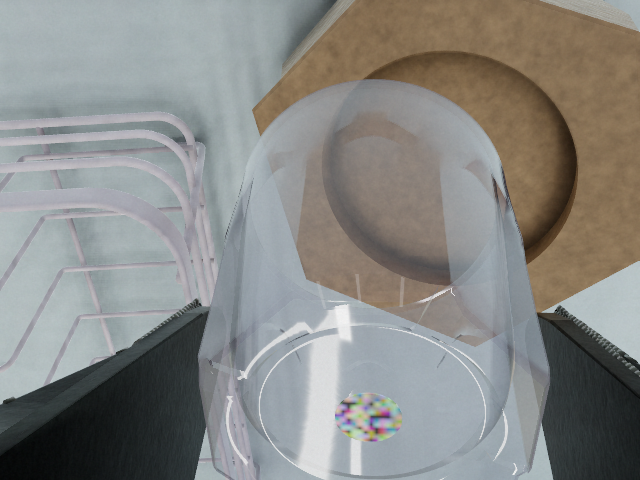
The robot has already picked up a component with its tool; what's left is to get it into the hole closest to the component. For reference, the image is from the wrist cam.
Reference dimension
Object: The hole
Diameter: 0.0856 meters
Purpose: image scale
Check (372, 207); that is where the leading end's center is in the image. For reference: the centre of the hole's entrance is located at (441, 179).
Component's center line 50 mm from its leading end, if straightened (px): (322, 295)

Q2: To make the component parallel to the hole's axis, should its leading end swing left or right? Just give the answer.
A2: Right
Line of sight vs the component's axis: 27 degrees
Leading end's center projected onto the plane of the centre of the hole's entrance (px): (390, 174)
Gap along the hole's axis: 27 mm
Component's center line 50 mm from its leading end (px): (369, 302)

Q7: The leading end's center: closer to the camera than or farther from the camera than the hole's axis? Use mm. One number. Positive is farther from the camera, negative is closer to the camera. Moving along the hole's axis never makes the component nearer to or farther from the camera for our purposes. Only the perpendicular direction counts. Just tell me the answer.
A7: 6

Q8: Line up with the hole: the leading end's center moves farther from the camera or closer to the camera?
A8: Closer
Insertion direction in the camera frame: [0.31, -0.48, 0.82]
